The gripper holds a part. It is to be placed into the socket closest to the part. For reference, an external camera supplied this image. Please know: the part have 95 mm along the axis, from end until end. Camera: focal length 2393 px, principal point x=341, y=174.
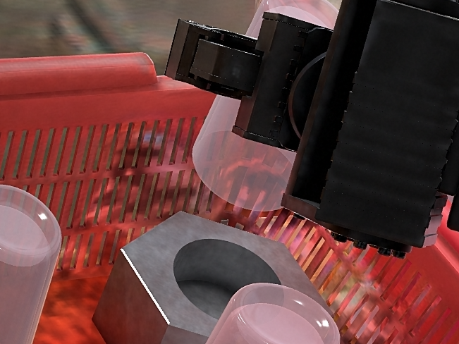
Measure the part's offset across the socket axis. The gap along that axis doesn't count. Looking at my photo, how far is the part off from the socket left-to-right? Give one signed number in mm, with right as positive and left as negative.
-14.5 mm

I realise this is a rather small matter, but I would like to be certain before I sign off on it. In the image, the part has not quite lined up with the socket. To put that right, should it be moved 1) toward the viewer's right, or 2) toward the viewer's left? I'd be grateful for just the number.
1

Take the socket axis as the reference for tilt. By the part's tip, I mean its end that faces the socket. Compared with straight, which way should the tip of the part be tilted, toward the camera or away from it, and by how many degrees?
Toward the camera, 1.9°

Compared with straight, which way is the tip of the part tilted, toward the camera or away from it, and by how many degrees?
Away from the camera, 1.9°

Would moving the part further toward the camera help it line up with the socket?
Yes

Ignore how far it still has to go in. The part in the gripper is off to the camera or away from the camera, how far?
Away from the camera, 16.8 mm.
